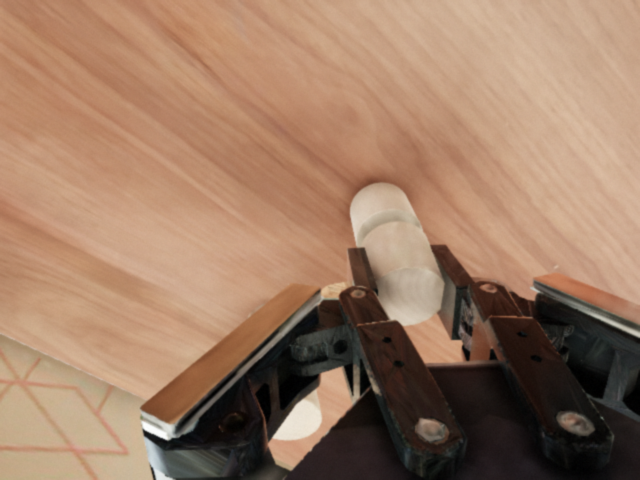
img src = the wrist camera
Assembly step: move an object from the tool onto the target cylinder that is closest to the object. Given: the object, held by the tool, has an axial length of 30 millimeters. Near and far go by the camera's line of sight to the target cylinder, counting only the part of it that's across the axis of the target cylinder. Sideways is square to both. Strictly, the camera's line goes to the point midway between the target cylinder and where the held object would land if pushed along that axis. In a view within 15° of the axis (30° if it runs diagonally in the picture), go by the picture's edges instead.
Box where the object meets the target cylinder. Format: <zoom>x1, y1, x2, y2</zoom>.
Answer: <zoom>290, 150, 450, 310</zoom>
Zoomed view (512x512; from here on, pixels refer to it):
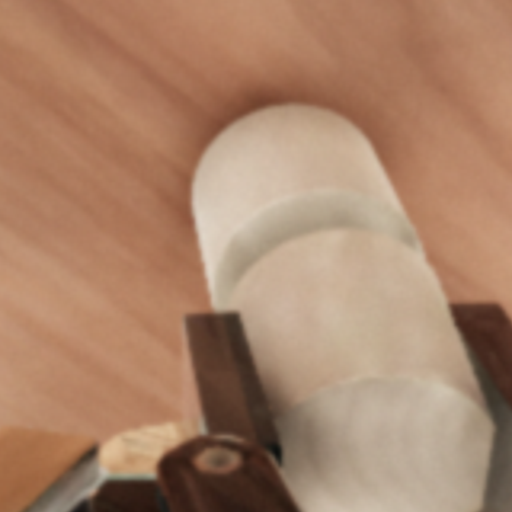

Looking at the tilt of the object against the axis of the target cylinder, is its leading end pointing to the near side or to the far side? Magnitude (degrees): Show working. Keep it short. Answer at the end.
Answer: If it were straight, the object would be seen about 34° from end-on
It's seen about 37° from end-on
Its tail end leans 37 - 34 = 3° to the far side, so its leading end points to the near side
So: Near side, 3°

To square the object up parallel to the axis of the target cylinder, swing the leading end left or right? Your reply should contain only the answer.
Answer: Left

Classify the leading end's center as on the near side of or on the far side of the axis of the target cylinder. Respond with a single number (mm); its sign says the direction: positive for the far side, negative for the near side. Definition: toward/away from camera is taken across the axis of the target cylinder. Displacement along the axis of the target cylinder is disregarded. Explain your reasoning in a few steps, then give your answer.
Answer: Leading end at x=333, y=319, target cylinder at x=319, y=287
Gap along the axis ≈ 4.3 mm
Pushed straight on, it lands at x=327, y=302
Its miss has a component of 16.3 px to the far side
Scale that way ≈ 6.27 px/mm
Offset = 16.3 / 6.27 = 2.6 mm
So: +2.6
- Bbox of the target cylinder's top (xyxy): [211, 191, 427, 377]
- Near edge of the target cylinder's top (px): x=287, y=197
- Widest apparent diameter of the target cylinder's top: 219 px
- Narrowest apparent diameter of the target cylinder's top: 182 px
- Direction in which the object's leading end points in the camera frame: [-0.02, -0.56, 0.83]
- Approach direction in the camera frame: [-0.03, -0.51, 0.86]
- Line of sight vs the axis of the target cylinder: 33°
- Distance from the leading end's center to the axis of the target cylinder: 2.6 mm
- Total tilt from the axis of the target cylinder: 4°
